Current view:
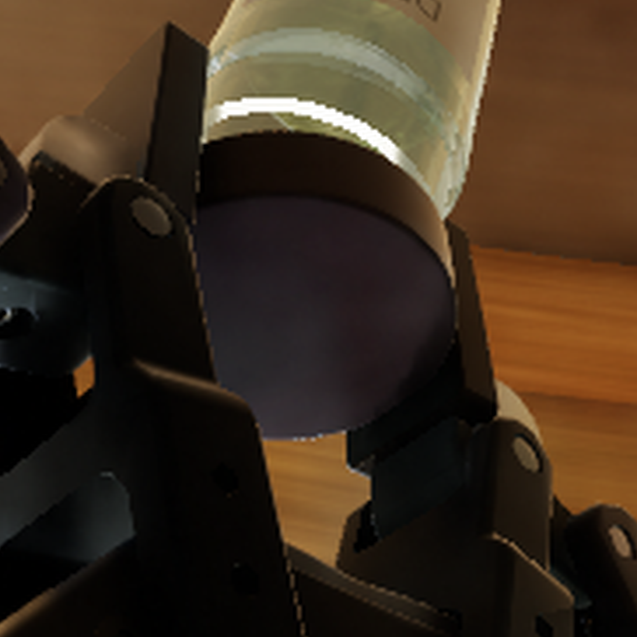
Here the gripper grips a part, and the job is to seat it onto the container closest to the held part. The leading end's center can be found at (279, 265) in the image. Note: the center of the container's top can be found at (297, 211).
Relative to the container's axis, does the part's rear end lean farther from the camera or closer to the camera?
Closer
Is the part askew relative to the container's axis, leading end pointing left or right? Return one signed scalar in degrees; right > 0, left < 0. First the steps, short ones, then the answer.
Leading end at (279, 265)
10 mm back along its center line: (279, 320)
If it were straight, that would be at (258, 323)
The difference has a component of 18.9 px right
At about 8.06 px/mm, that's 18.9 / 8.06 = 2.3 mm
Its rear end leans asin(2.3 / 10) = 13° that way, so its leading end points left
Answer: -13
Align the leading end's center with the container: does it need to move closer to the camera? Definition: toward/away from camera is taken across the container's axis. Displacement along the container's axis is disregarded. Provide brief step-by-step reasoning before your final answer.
Leading end at (279, 265), container at (297, 211)
Gap along the axis ≈ 8.7 mm
Pushed straight on, it lands at (296, 219)
Its miss has a component of 7.6 px farther from the camera
Scale that way ≈ 5.02 px/mm
Offset = 7.6 / 5.02 = 1.5 mm
Answer: Yes
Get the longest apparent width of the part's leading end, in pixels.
338
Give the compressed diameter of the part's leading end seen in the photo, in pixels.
248
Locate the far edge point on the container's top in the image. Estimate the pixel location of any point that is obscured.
(266, 295)
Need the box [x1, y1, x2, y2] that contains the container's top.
[162, 99, 439, 307]
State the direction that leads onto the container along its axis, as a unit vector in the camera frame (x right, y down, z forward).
[0.29, -0.62, 0.73]
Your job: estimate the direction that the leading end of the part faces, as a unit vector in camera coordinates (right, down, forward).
[0.03, -0.57, 0.82]
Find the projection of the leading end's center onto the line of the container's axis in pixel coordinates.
(280, 257)
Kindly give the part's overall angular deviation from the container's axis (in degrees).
16
